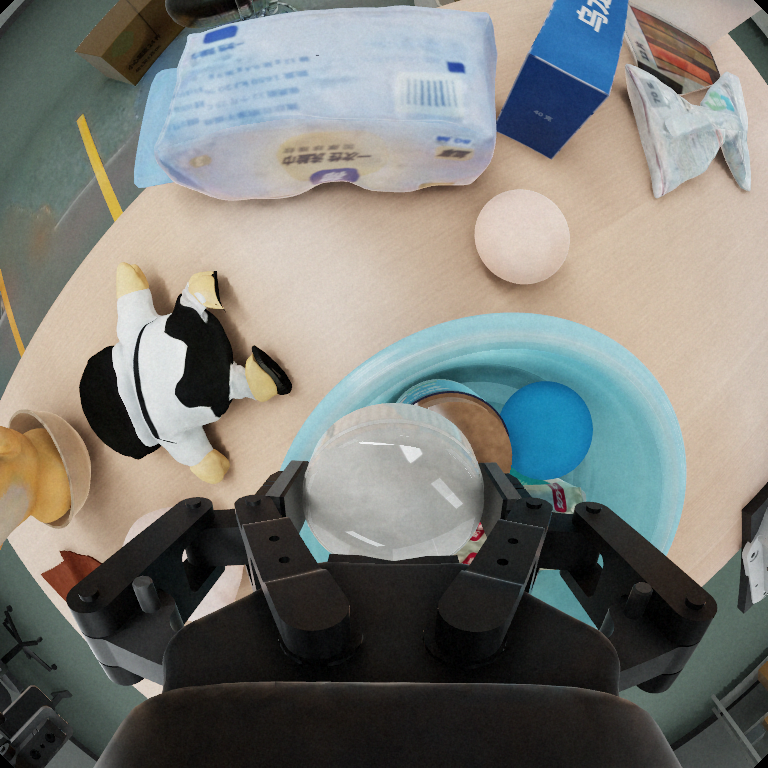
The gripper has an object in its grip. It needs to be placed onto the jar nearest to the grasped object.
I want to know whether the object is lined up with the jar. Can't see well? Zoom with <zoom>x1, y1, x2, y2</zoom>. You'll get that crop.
<zoom>210, 300, 560, 650</zoom>
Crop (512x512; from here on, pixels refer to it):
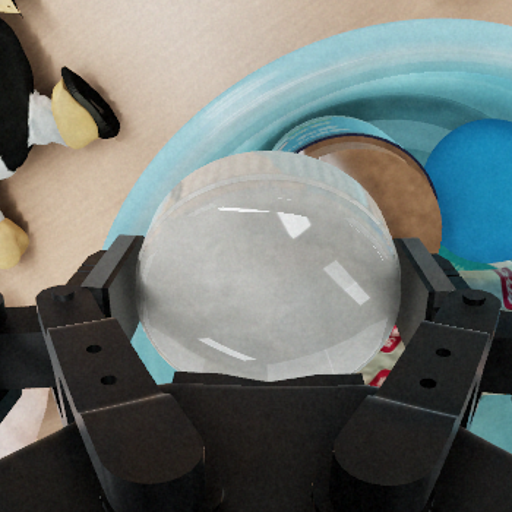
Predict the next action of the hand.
Tilt the object's back end 11 degrees toward the camera, pivoting on its leading end. Move the object 28 mm right and 9 mm away from the camera. Then slide it straight on.
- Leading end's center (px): [268, 263]
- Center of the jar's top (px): [354, 238]
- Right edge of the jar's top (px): [442, 218]
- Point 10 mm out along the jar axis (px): [358, 249]
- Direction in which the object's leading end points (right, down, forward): [0.02, -0.33, 0.94]
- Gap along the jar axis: 28 mm
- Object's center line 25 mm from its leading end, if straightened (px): [266, 303]
